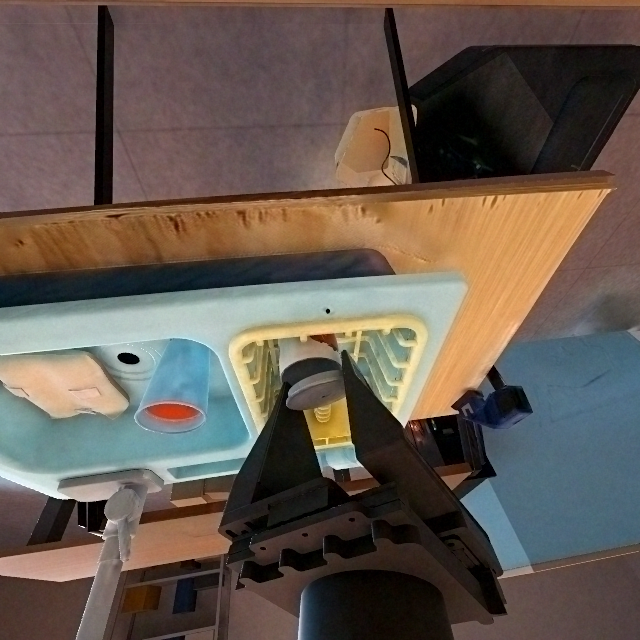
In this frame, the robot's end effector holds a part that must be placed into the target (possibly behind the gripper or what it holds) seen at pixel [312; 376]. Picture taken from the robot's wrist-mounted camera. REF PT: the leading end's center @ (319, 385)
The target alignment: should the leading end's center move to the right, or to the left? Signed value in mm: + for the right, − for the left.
-4.2
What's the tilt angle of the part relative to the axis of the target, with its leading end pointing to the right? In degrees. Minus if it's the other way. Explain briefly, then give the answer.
Leading end at (319, 385)
10 mm back along its center line: (324, 400)
If it were straight, that would be at (322, 399)
The difference has a component of 2.2 px to the right
At about 1.64 px/mm, that's 2.2 / 1.64 = 1.3 mm
Its back end leans asin(1.3 / 10) = 7° that way, so its leading end points to the left
Final answer: -7
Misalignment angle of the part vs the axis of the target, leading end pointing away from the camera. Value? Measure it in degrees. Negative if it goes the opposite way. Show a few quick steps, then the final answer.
If it were straight, the part would be seen about 58° from end-on
It's seen about 71° from end-on
Its back end leans 71 - 58 = 13° further from the camera, so its leading end points nearer to the camera
Final answer: -13
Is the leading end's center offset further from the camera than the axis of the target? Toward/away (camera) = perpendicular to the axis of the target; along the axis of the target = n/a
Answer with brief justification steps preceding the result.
Leading end at (319, 385), target at (312, 376)
Gap along the axis ≈ 14.5 mm
Pushed straight in, it lands at (316, 366)
Its miss has a component of 9.0 px nearer to the camera
Scale that way ≈ 0.85 px/mm
Offset = 9.0 / 0.85 = 10.6 mm
Final answer: No
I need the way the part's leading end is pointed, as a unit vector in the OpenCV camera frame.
[-0.28, -0.81, 0.52]
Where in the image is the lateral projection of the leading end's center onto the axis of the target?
(314, 394)
